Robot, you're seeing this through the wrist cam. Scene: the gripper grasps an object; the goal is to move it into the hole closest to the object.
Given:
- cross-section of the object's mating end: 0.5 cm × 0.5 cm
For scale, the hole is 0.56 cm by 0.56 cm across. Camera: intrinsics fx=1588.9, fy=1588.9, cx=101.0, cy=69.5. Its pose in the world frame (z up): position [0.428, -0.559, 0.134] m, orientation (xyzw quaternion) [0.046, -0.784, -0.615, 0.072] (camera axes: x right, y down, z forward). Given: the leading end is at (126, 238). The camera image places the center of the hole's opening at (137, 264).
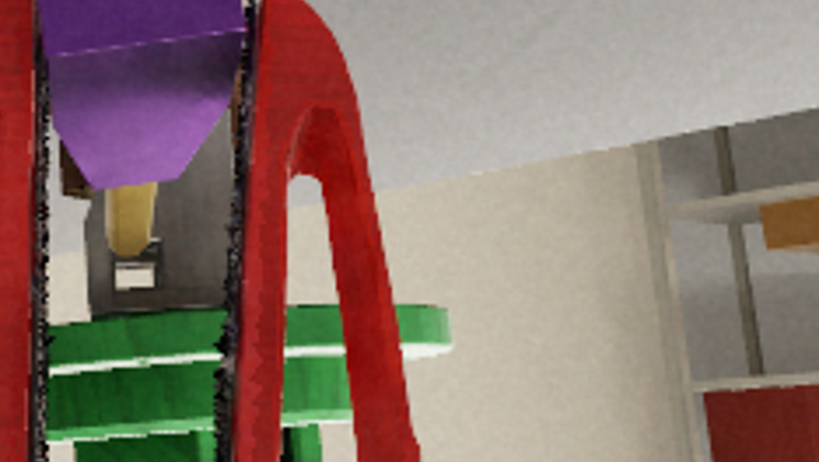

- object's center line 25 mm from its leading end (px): (130, 181)
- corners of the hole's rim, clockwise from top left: (113, 243), (158, 240), (161, 286), (115, 289)
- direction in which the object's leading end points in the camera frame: [0.00, 0.34, 0.94]
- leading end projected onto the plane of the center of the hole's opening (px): (125, 248)
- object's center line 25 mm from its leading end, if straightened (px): (129, 207)
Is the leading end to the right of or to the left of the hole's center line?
left
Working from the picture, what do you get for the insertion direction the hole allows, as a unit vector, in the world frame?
[-0.16, 0.99, 0.00]
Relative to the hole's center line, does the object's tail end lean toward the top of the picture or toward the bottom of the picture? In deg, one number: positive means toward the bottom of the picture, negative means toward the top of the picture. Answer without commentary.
-6
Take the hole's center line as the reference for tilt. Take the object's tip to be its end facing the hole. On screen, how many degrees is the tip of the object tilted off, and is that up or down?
6°, down
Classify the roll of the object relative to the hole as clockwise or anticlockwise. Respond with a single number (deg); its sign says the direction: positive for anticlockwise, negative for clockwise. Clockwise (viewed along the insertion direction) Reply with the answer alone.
5
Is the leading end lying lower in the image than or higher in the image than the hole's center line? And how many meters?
0.0021 m higher
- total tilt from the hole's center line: 6°
